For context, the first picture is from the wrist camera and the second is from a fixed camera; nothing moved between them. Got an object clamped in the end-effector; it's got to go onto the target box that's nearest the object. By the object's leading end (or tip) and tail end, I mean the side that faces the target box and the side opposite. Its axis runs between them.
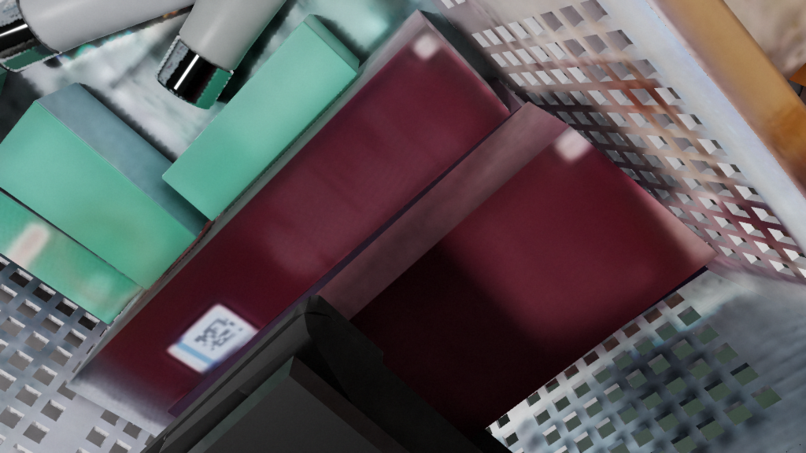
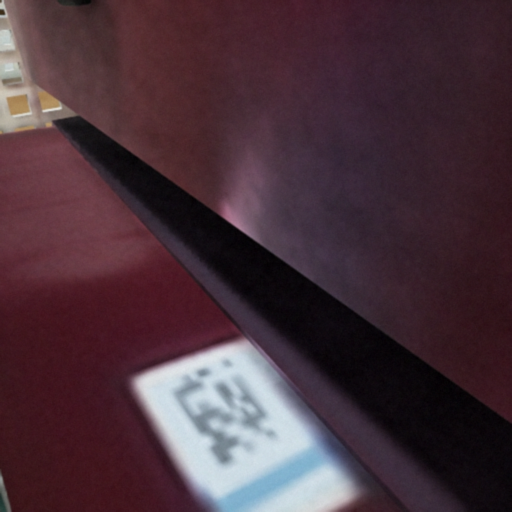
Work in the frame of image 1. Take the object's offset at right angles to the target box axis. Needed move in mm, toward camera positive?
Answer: -5.4 mm
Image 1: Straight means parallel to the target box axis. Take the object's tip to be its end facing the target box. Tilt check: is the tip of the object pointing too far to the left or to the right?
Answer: right
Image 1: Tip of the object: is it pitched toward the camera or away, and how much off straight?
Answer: Away, 7°
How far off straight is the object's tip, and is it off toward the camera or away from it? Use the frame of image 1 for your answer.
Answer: 7°, away from the camera
